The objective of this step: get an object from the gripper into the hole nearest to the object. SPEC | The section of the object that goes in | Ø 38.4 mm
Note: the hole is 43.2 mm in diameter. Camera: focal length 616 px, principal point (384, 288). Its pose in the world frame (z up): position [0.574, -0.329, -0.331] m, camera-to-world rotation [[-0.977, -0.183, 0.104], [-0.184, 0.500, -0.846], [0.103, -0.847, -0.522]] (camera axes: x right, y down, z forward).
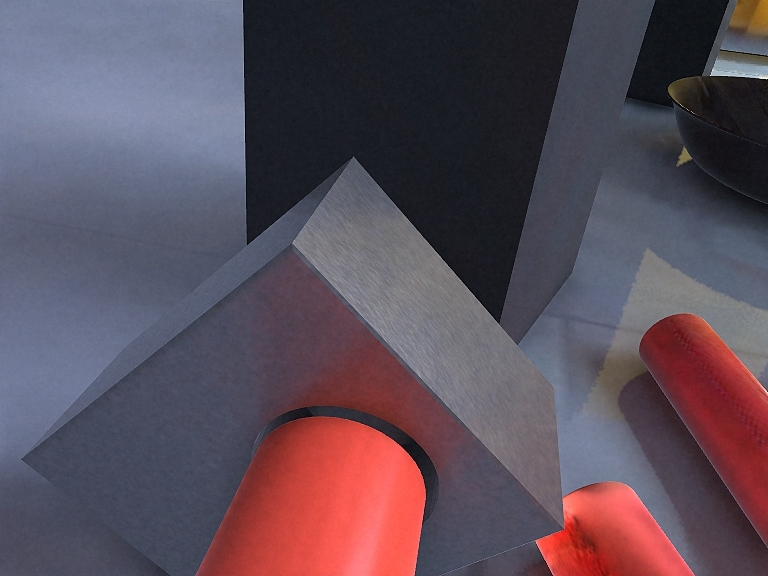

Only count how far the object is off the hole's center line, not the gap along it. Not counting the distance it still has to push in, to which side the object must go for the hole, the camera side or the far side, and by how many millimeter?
To the far side, 2.7 mm.

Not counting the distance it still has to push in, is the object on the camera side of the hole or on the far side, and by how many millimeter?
On the camera side, 2.7 mm.

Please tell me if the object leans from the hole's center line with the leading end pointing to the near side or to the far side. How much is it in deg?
Far side, 1°

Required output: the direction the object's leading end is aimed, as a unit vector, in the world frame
[0.00, -1.00, -0.02]

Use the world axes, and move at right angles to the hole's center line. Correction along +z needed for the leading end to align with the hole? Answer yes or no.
No

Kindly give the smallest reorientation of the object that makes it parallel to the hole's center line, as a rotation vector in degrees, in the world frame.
[-1, 0, 0]
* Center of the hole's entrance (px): (343, 478)
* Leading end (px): (339, 481)
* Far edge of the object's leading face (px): (322, 535)
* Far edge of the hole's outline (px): (325, 536)
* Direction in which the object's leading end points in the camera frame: [0.18, -0.48, 0.86]
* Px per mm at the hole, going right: 4.4
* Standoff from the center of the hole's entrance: 3.3 mm
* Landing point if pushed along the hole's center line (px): (343, 469)
